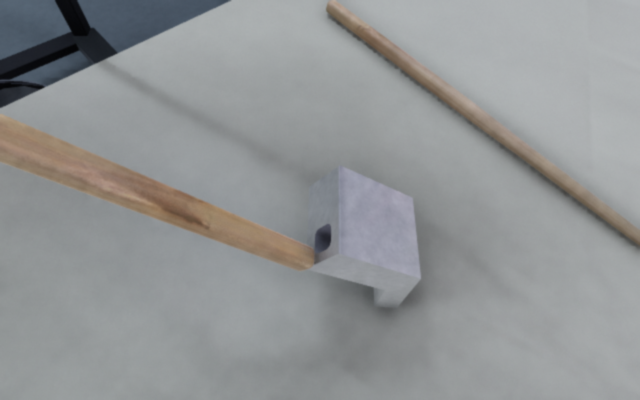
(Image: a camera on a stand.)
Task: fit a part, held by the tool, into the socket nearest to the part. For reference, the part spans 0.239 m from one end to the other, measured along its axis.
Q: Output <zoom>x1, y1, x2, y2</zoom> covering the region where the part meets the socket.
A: <zoom>210, 190, 350, 330</zoom>
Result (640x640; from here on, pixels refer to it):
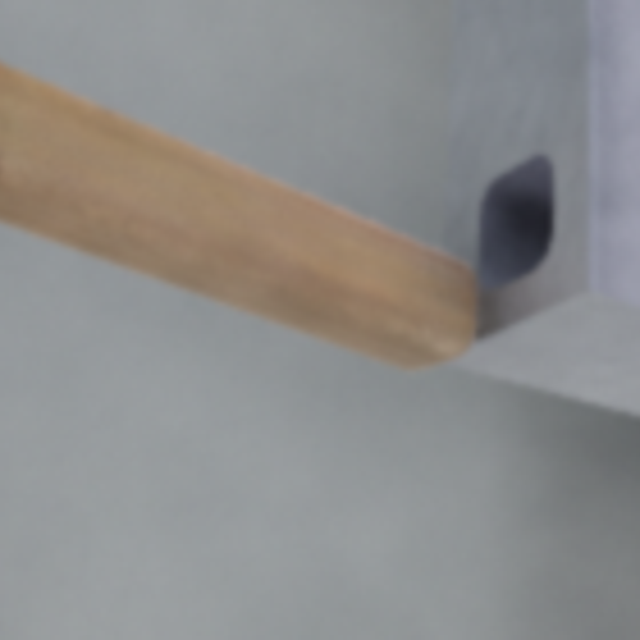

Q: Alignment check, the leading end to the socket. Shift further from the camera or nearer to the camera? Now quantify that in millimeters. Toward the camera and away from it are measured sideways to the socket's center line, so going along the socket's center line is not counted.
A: nearer, 3 mm

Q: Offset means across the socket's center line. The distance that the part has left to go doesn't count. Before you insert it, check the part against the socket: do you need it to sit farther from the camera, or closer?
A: Closer

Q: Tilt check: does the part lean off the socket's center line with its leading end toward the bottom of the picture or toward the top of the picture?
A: down

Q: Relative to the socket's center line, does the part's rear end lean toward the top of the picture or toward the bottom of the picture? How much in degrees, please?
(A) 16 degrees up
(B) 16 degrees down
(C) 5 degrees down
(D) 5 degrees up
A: D

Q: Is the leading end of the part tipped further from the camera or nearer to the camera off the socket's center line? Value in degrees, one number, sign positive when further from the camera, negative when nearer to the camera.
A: 8

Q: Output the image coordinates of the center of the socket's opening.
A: [515, 222]

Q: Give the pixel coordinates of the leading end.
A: [449, 321]

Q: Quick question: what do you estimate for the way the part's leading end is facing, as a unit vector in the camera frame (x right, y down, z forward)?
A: [0.70, 0.37, 0.61]

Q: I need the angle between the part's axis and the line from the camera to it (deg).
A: 50 degrees

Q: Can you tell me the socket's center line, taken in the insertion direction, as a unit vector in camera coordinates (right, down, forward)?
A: [0.80, 0.31, 0.51]

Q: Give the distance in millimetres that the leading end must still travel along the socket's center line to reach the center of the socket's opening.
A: 1 mm

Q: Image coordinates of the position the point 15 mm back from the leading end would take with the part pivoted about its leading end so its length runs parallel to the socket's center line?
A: [261, 268]

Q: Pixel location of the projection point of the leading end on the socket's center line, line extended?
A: [503, 218]

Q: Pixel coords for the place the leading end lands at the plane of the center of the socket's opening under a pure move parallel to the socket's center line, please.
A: [462, 325]
